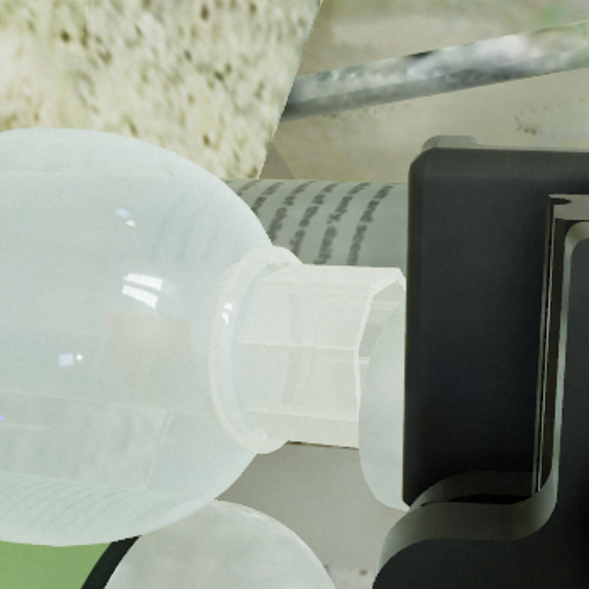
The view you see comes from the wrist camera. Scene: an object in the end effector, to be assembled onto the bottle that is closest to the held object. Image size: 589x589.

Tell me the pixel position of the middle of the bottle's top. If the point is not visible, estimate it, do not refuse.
(390, 358)

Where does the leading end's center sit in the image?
(418, 394)

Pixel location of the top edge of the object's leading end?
(437, 282)

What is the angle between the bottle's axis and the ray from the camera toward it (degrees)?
67°

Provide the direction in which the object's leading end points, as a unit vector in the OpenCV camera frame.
[-0.87, -0.14, 0.47]

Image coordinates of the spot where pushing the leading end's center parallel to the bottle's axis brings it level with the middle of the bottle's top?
(386, 391)

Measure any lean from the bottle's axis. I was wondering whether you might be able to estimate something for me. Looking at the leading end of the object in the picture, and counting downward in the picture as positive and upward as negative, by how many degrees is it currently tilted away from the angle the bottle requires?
-6°

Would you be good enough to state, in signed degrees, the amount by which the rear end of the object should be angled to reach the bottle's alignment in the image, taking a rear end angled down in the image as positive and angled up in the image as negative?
-6°

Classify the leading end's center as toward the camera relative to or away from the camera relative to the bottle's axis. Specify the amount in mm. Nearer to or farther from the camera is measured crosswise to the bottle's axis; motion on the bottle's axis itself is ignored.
Toward, 0.6 mm

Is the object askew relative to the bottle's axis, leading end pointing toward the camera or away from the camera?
Away

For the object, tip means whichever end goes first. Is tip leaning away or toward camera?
away
